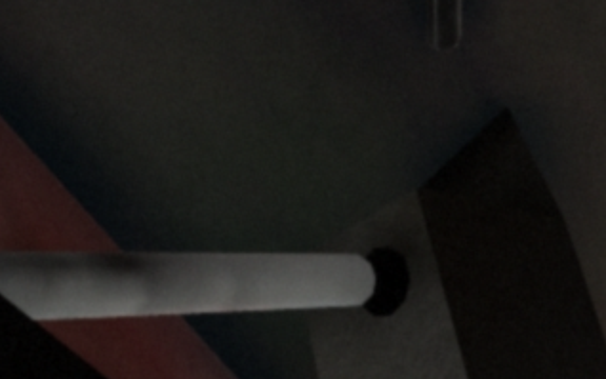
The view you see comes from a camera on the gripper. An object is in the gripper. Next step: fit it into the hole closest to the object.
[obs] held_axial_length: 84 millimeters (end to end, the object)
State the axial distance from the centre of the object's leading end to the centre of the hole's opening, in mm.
2.0 mm

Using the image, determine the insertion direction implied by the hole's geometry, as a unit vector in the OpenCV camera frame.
[0.73, 0.19, 0.65]

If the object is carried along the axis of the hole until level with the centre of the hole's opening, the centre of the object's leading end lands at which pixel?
x=368, y=281

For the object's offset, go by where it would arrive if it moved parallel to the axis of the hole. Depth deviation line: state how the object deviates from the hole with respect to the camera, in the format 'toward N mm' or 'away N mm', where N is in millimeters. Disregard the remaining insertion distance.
away 2.4 mm

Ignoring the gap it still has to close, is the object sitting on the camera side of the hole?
No

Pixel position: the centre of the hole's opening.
x=382, y=281

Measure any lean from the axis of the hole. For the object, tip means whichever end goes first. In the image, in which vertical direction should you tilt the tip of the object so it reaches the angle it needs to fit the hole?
Down

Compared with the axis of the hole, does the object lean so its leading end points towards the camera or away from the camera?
Away

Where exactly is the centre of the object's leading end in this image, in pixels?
x=357, y=280

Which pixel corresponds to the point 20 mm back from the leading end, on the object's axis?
x=247, y=282

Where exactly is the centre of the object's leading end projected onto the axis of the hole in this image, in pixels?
x=371, y=279

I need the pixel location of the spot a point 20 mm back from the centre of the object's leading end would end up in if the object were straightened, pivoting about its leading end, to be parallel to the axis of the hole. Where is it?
x=235, y=263
